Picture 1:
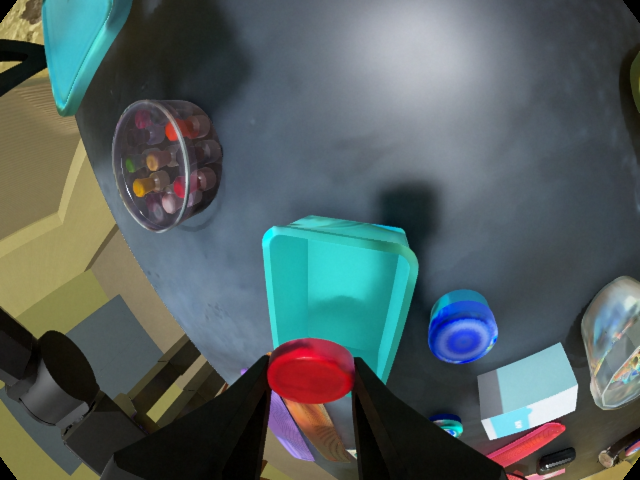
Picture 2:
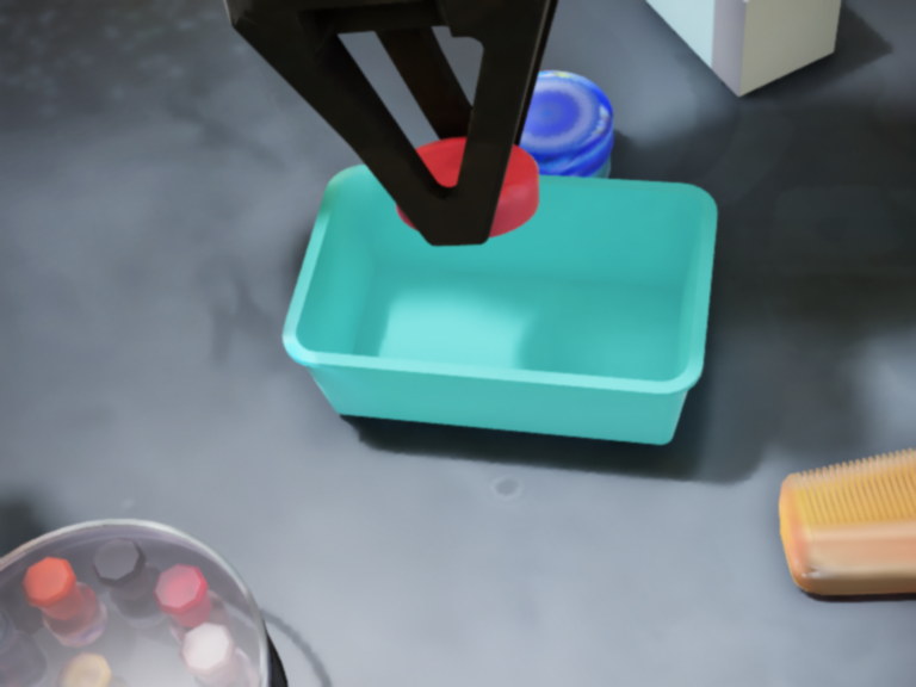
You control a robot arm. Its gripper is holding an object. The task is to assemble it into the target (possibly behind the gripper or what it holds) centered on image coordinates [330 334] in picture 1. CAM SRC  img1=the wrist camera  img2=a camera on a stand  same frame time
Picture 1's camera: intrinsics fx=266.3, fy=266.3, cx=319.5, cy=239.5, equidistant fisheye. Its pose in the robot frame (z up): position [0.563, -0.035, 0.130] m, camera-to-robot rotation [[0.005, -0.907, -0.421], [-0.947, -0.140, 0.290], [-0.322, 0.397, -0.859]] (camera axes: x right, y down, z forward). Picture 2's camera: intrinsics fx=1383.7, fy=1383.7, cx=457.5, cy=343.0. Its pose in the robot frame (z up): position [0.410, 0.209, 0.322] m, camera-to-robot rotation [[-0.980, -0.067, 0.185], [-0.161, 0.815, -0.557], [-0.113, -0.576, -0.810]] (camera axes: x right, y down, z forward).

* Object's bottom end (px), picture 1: [311, 365]
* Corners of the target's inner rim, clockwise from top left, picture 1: [268, 232], [412, 255], [374, 399], [282, 374]
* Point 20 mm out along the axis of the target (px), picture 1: [317, 363]
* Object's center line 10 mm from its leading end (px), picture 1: [311, 384]
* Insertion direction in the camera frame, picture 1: [0.32, -0.40, 0.86]
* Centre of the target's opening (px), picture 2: [502, 270]
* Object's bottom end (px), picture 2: [467, 203]
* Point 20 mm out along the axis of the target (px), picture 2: [495, 221]
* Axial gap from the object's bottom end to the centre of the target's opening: 26.7 mm
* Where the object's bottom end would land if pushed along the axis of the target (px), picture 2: [478, 270]
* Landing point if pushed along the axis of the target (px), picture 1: [330, 324]
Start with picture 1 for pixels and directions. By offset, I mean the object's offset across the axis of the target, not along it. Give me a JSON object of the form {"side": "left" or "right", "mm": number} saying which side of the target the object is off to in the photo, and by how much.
{"side": "left", "mm": 1.9}
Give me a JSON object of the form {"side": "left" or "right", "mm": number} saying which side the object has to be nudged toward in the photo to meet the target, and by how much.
{"side": "right", "mm": 1.9}
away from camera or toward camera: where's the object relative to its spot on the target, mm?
toward camera, 6.0 mm
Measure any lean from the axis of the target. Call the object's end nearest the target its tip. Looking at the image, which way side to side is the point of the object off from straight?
Left
